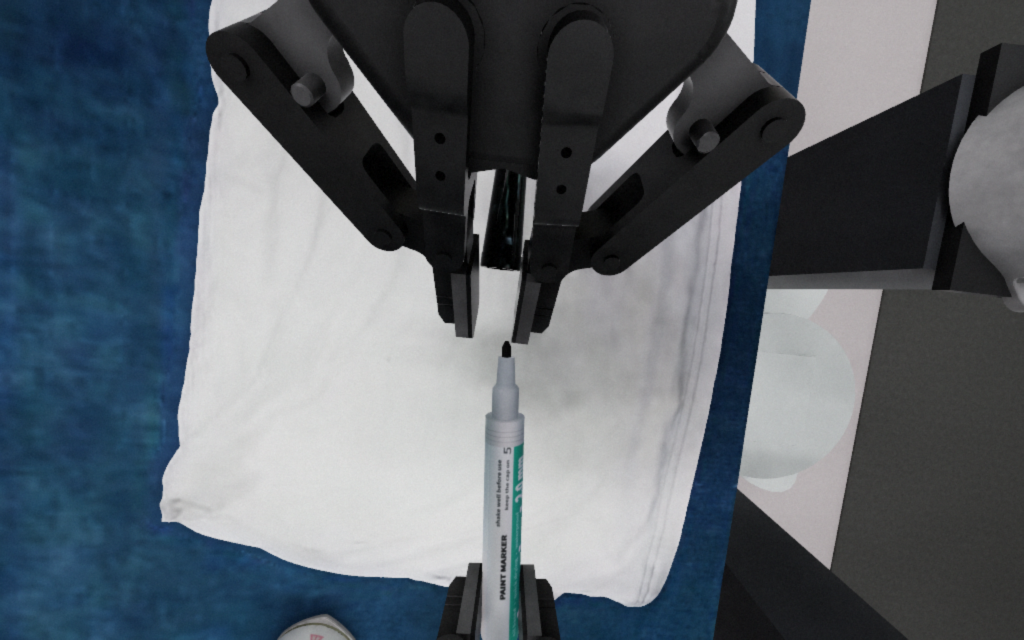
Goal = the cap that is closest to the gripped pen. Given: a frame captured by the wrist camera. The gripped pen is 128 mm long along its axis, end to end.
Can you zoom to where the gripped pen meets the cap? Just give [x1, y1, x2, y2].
[450, 230, 650, 430]
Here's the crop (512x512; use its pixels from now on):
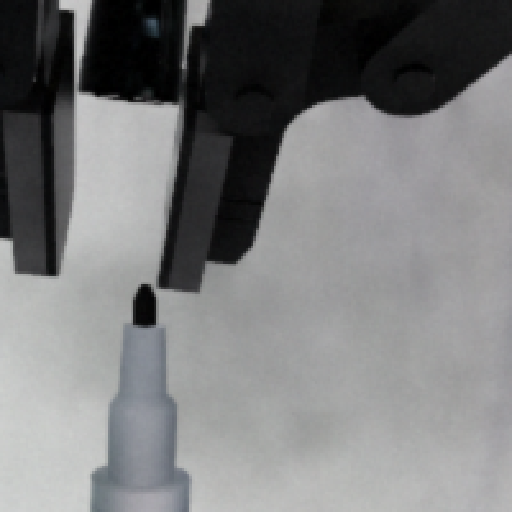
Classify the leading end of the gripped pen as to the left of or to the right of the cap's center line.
right
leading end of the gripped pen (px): x=145, y=284
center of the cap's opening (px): x=128, y=99
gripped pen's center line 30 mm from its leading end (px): x=141, y=467
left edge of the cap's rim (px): x=92, y=95
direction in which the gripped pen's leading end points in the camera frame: [0.02, -1.00, -0.06]
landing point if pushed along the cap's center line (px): x=166, y=104
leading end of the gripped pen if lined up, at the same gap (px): x=108, y=279
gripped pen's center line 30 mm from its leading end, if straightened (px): x=124, y=464
